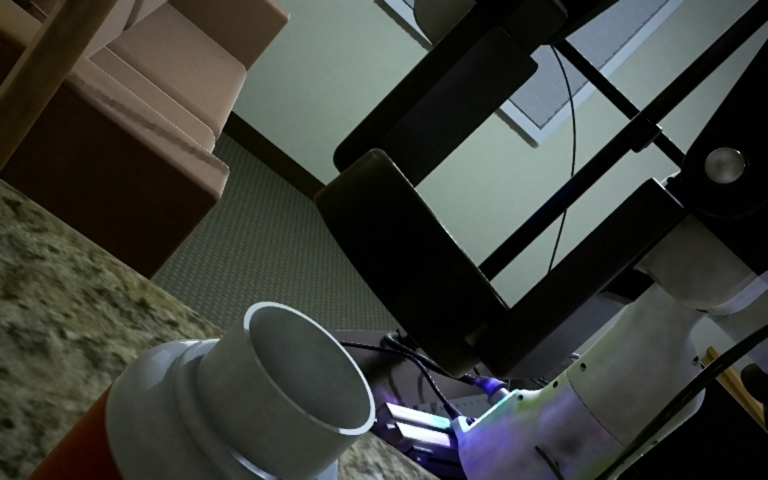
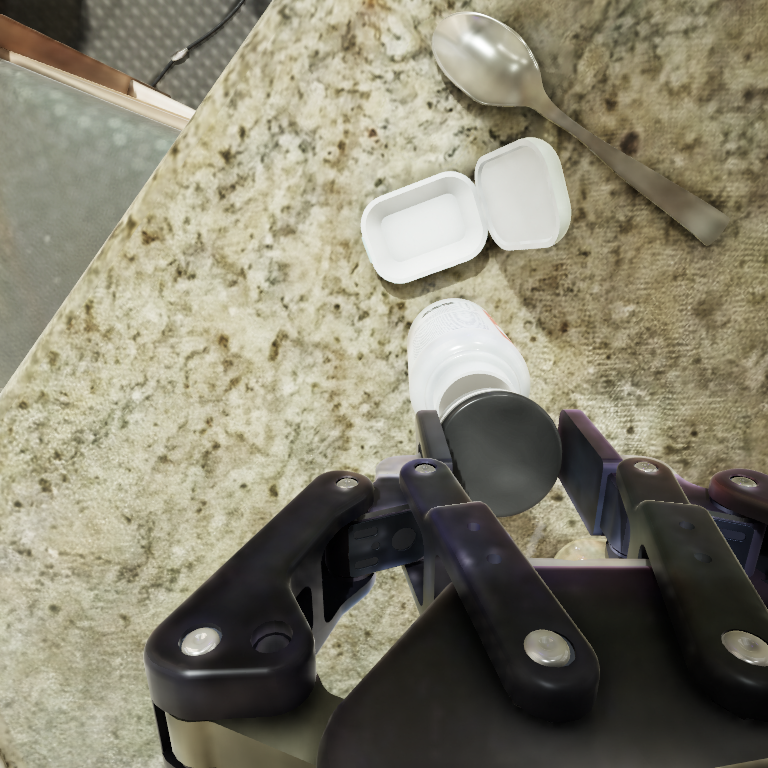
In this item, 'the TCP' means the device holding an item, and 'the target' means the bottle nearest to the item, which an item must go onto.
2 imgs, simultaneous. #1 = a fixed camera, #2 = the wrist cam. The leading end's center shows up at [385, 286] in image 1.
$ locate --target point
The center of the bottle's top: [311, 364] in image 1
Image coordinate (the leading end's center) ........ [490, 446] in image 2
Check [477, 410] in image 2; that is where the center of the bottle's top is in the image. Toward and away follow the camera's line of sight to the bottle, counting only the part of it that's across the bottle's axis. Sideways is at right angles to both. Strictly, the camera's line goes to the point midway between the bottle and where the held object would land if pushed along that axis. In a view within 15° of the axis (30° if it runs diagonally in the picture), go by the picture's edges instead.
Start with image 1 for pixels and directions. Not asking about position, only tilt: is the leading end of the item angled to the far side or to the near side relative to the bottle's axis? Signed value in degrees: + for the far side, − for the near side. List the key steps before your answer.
Leading end at [385, 286]
10 mm back along its center line: [431, 250]
If it were straight, that would be at [425, 247]
The difference has a component of 3.3 px to the far side
At about 1.47 px/mm, that's 3.3 / 1.47 = 2.2 mm
Its back end leans asin(2.2 / 10) = 13° that way, so its leading end points to the near side
=> -13
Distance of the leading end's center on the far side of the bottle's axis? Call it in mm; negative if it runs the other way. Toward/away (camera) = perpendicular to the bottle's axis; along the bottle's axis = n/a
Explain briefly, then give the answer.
Image 1: leading end at [385, 286], bottle at [311, 364]
Image 2: leading end at [490, 446], bottle at [477, 410]
Let g be the gap along the axis, d the offset away from image 1's camera, and s the offset to the right in image 1
s ≈ -0.5 mm
In image 1 it looks 18.3 mm out along the axis: 0.89 g + 0.45 d = 18.3
In image 2 it looks 12.8 mm out along the axis: 0.39 g - 0.92 d - 0.06 s = 12.8
Solving: g = 22.7 mm, d = -4.3 mm
=> -4.3
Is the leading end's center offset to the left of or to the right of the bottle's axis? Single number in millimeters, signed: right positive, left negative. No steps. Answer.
-0.5
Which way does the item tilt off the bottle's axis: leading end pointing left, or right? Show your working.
Leading end at [385, 286]
10 mm back along its center line: [431, 250]
If it were straight, that would be at [425, 247]
The difference has a component of 6.8 px right
At about 5.86 px/mm, that's 6.8 / 5.86 = 1.2 mm
Its back end leans asin(1.2 / 10) = 7° that way, so its leading end points left
=> left
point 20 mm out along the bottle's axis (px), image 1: [383, 292]
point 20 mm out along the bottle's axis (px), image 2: [485, 432]
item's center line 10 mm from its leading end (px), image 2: [496, 453]
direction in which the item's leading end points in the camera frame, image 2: [0.02, -0.08, 1.00]
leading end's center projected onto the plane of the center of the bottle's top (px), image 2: [480, 420]
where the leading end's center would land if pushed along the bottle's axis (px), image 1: [302, 370]
